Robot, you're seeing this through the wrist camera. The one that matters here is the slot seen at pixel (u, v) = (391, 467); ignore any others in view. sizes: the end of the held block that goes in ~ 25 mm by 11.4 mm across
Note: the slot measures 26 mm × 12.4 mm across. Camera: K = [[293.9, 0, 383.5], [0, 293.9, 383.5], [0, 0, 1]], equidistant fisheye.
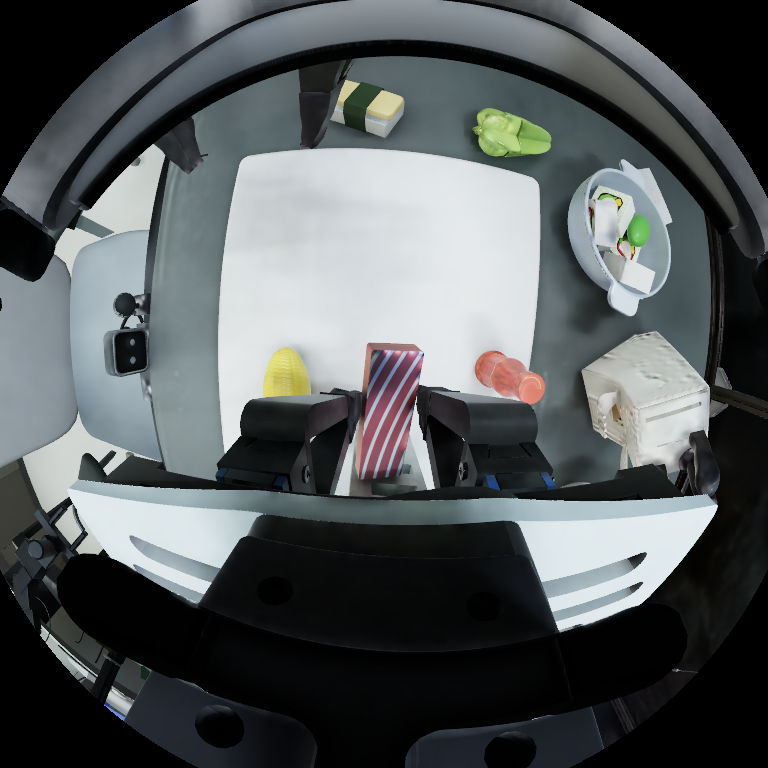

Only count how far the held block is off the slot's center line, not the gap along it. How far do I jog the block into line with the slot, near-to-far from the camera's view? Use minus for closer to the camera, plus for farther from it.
+11.9 mm
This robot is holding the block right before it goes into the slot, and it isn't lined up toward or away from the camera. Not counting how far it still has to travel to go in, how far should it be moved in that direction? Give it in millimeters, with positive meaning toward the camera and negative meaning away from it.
-11.9 mm
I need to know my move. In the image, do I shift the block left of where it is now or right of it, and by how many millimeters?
Right of it, 8.0 mm
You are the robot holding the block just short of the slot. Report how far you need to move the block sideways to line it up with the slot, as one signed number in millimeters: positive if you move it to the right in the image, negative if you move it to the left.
+8.0 mm
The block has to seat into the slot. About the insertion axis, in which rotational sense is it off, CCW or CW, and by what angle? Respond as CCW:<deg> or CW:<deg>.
CCW:13.5
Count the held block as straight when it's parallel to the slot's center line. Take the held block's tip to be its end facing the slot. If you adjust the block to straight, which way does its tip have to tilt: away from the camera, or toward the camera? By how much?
Toward the camera, 12.2 degrees
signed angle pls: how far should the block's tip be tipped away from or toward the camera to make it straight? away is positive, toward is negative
-12.2°
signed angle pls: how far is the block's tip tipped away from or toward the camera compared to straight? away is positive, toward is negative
+12.2°
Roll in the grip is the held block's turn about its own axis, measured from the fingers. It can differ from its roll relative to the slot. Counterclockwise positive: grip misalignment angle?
+16.7°
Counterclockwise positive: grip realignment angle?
-16.7°
